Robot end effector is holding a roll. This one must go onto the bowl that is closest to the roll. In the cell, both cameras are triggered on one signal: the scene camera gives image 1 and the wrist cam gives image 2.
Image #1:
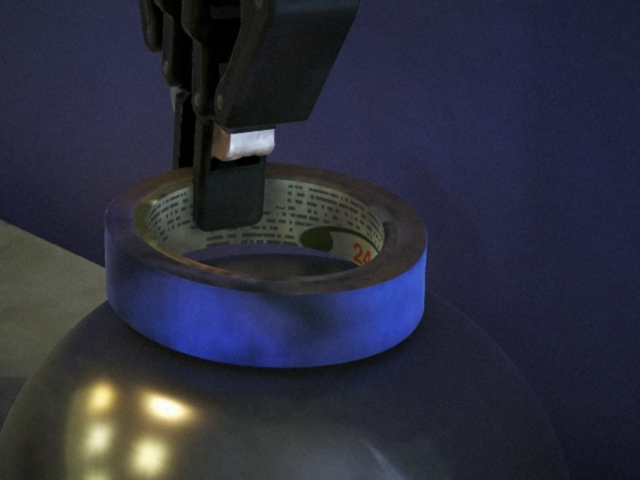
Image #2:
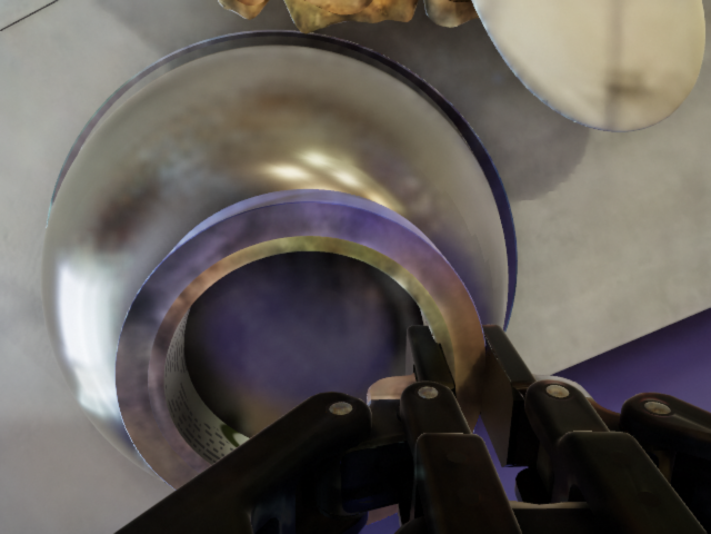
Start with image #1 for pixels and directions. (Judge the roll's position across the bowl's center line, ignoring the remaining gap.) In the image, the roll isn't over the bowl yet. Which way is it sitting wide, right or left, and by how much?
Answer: Left, 8.3 mm

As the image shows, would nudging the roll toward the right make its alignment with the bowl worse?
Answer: No

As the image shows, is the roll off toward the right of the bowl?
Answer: No

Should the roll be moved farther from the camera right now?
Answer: No

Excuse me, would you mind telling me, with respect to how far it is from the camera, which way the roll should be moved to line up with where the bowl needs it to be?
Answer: Nearer the camera

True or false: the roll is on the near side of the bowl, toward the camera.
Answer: False
